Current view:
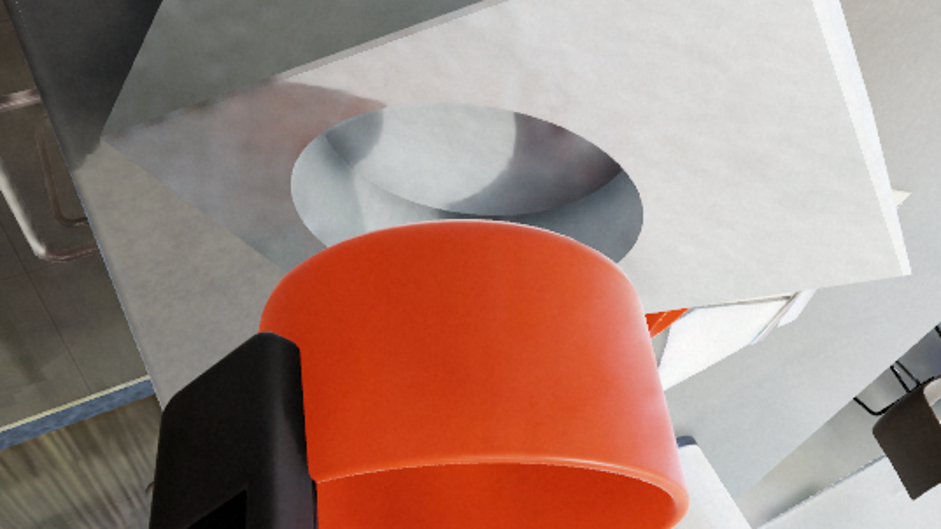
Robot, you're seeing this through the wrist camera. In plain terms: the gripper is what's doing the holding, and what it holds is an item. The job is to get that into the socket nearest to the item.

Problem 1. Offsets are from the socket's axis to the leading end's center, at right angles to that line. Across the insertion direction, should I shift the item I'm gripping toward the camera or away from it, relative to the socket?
I should shift it away from the camera.
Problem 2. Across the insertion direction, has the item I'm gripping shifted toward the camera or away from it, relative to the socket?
It has shifted toward the camera.
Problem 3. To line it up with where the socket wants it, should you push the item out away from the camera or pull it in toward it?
Push out
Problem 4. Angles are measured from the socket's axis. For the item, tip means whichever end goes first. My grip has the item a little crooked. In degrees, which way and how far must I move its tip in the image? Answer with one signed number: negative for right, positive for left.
-8°
